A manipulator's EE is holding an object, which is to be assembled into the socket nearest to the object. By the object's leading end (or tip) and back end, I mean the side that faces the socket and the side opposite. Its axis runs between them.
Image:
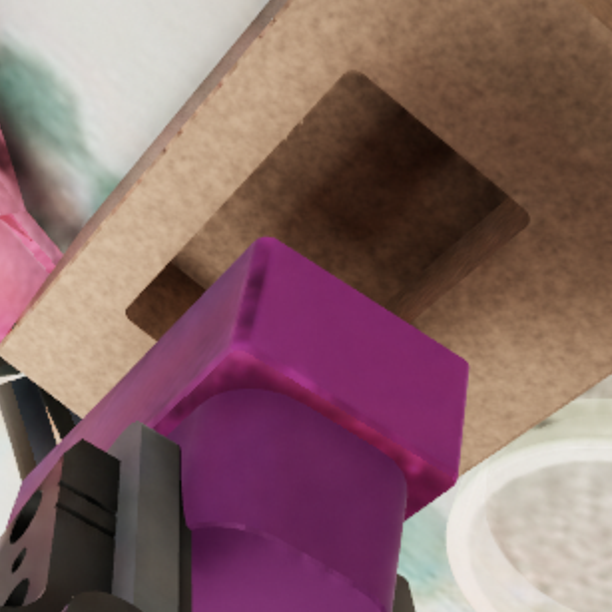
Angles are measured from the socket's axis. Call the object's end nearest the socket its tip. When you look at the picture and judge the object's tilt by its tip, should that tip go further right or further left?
The tip should go further right.
